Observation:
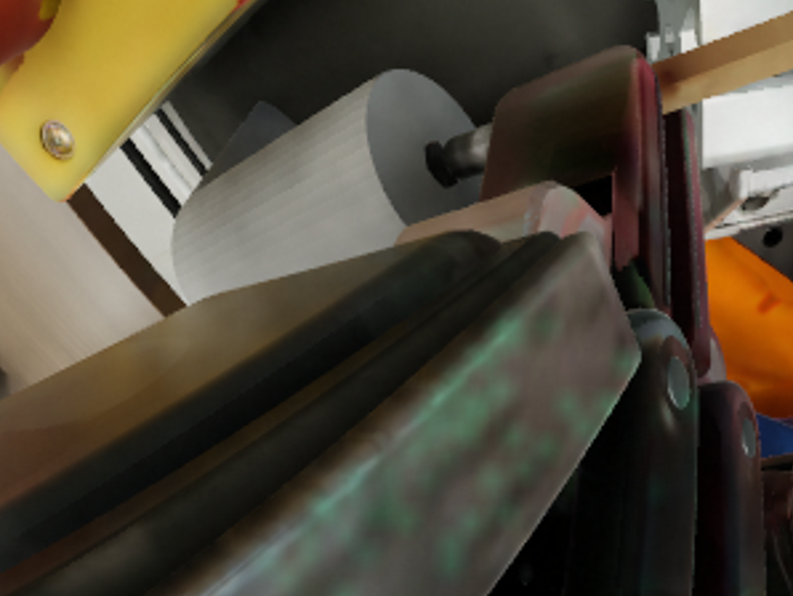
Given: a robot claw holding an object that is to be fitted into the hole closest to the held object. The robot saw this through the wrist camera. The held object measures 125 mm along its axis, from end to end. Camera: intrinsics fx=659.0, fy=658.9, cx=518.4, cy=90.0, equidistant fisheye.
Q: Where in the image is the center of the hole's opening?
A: (441, 164)

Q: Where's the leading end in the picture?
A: (455, 160)

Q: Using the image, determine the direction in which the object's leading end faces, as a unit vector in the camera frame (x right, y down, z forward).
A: [-0.81, 0.32, 0.48]

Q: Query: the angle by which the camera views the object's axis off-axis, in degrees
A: 54

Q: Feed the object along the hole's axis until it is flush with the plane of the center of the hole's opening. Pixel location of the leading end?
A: (447, 163)

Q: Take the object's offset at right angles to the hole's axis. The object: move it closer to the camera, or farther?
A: Closer

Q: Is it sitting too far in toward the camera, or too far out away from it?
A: Too far out away from it

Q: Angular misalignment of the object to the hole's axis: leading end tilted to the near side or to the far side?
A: far side

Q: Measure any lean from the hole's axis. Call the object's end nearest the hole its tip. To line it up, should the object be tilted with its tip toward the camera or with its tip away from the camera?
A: Tilt it 7° with its tip toward the camera.
